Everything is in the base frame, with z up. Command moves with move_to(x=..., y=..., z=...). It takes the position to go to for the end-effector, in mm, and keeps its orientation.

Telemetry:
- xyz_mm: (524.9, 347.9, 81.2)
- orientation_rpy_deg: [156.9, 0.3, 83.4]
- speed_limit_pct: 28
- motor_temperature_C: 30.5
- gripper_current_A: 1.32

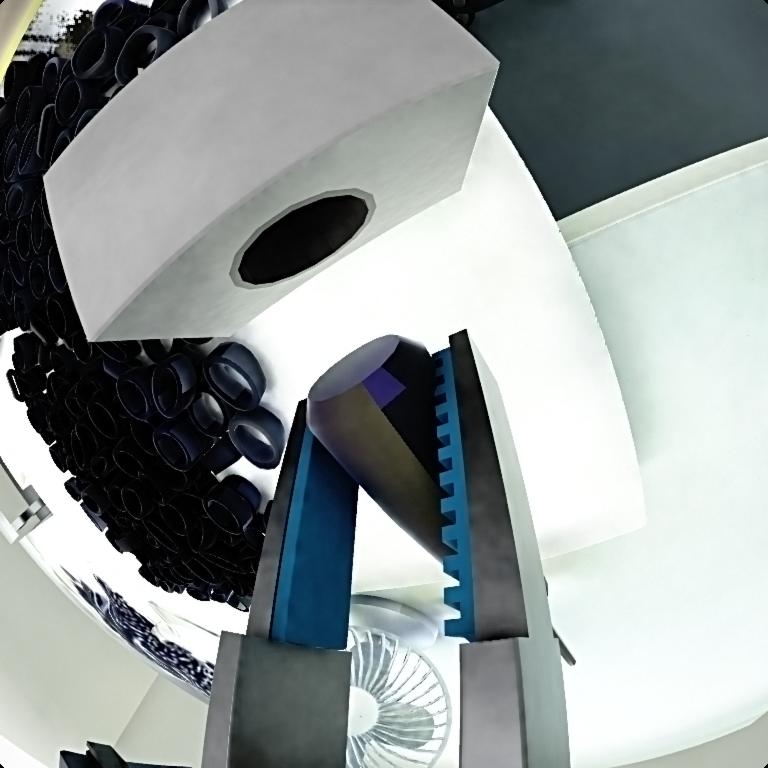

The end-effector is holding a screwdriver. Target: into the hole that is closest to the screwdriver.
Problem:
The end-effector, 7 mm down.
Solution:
move_to(x=524.9, y=347.9, z=74.2)
